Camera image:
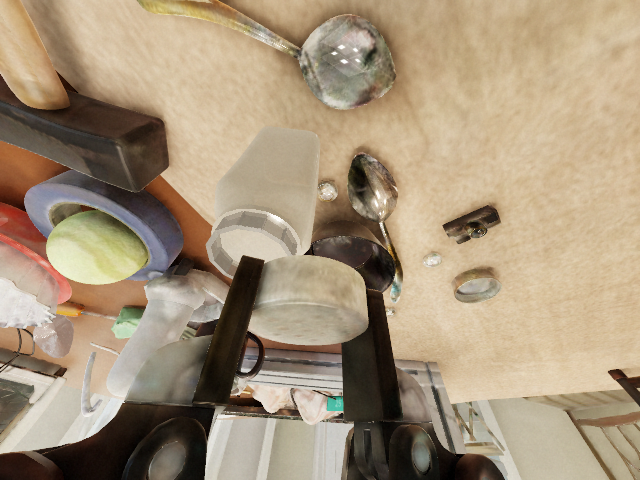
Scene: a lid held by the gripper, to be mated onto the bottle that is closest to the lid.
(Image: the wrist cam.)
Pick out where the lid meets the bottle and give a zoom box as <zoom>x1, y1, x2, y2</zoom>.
<zoom>70, 60, 460, 450</zoom>
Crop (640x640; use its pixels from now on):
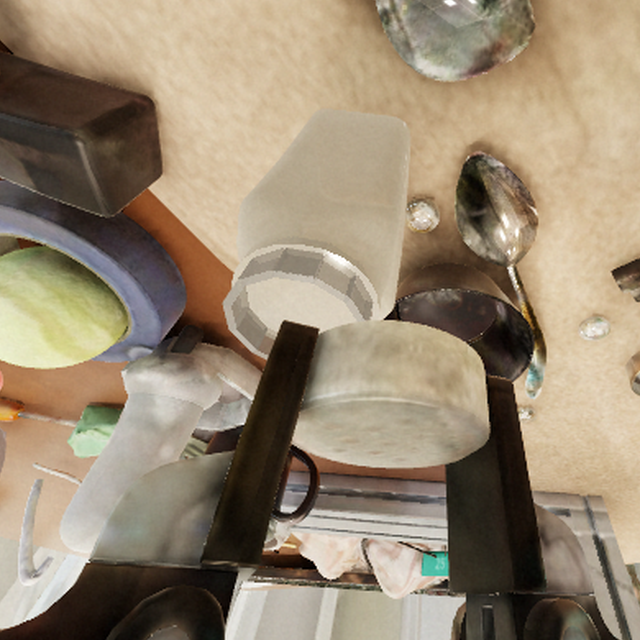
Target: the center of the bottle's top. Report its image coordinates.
(297, 328)
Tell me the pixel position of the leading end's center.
(391, 369)
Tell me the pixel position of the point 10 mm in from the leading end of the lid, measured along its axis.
(387, 413)
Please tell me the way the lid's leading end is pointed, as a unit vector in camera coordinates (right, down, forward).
[0.04, -0.77, 0.63]
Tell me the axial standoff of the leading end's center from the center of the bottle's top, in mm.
10
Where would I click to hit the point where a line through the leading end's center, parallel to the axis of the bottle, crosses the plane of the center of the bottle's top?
(395, 337)
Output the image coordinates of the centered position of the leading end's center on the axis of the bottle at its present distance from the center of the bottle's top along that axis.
(284, 359)
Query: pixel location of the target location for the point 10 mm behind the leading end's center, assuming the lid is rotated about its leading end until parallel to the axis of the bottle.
(386, 409)
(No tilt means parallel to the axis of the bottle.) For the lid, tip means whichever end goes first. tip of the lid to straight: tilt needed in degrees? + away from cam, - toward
+9°
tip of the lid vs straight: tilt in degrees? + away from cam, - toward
-9°
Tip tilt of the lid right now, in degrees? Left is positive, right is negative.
+3°
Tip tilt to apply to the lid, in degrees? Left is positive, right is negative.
-3°
